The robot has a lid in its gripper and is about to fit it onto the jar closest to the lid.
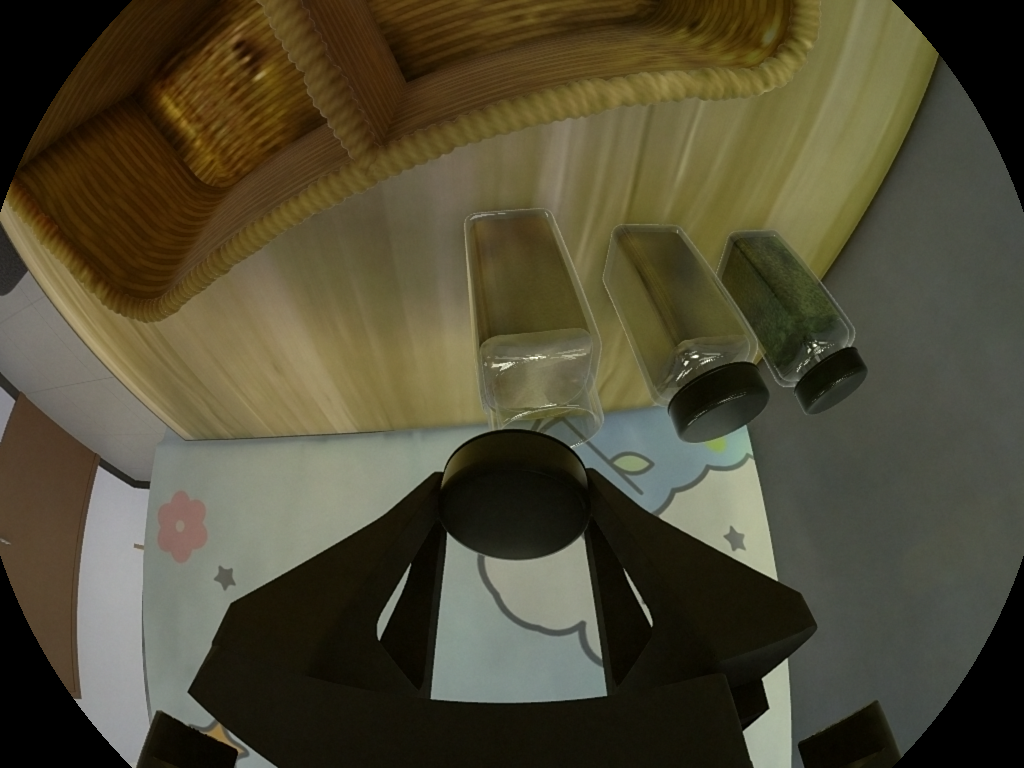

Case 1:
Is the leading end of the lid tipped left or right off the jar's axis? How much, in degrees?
Right, 6°

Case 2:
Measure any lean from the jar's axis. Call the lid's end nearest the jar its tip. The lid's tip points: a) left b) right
b

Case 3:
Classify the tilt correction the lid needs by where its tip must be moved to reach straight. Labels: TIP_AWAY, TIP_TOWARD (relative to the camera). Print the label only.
TIP_TOWARD

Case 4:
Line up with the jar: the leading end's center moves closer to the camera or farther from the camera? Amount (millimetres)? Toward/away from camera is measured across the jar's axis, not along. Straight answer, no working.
Farther, 2.3 mm

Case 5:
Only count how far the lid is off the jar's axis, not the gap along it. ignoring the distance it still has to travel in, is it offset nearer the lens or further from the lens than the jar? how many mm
nearer the lens, 2.3 mm

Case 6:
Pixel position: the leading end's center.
[515, 486]

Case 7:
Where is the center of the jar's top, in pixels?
[548, 434]

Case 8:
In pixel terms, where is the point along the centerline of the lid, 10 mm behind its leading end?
[514, 511]

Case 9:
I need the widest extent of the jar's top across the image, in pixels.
116 px

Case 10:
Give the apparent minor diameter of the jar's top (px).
49 px

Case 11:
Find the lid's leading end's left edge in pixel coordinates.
[445, 491]

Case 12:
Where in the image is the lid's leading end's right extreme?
[588, 478]

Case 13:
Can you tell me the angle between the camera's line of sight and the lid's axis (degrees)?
45°

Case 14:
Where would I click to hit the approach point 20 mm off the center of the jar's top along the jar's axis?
[560, 493]

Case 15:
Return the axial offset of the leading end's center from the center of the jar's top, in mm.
16.1 mm

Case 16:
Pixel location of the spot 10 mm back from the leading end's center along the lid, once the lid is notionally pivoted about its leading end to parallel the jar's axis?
[520, 518]

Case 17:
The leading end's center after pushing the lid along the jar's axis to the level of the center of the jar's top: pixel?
[508, 438]
